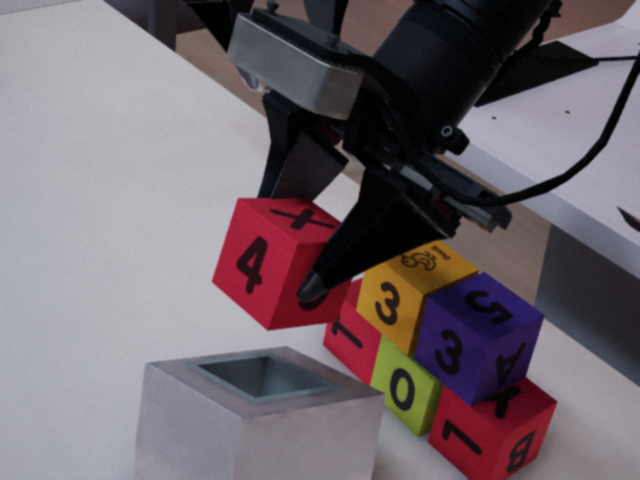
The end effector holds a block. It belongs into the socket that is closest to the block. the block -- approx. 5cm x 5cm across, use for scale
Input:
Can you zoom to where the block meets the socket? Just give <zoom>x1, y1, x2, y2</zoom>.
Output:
<zoom>130, 120, 470, 460</zoom>
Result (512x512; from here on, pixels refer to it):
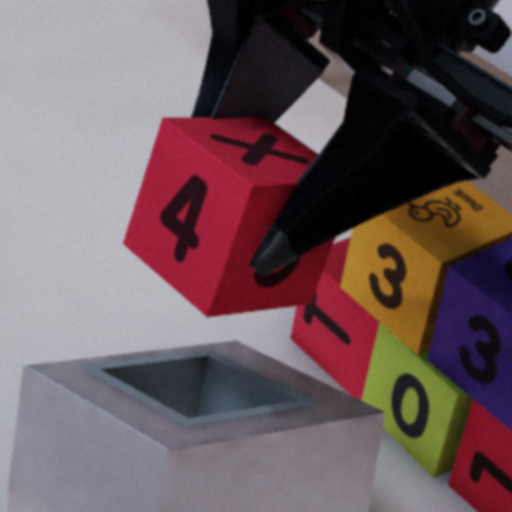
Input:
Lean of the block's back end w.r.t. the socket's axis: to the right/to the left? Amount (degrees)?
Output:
right, 9.6°
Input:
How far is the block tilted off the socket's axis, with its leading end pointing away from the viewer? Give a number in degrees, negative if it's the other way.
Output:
+10.8
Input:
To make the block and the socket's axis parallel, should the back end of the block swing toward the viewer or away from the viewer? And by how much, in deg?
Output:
away, 10.8°
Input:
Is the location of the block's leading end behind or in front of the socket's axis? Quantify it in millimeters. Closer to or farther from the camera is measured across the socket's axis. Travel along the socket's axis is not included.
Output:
0 mm
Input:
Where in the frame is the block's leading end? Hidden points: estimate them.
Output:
[217, 274]
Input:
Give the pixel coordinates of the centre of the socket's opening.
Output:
[198, 384]
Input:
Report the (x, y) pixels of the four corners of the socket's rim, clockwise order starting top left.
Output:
[99, 369], [208, 355], [297, 400], [188, 418]
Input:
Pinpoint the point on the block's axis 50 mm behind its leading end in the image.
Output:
[260, 149]
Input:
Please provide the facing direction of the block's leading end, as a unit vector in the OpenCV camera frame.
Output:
[-0.31, 0.88, 0.35]
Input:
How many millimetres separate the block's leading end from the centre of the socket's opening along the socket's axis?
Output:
42 mm
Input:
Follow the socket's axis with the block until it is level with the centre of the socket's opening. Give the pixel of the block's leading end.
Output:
[200, 385]
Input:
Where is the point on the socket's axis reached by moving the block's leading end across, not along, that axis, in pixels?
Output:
[215, 274]
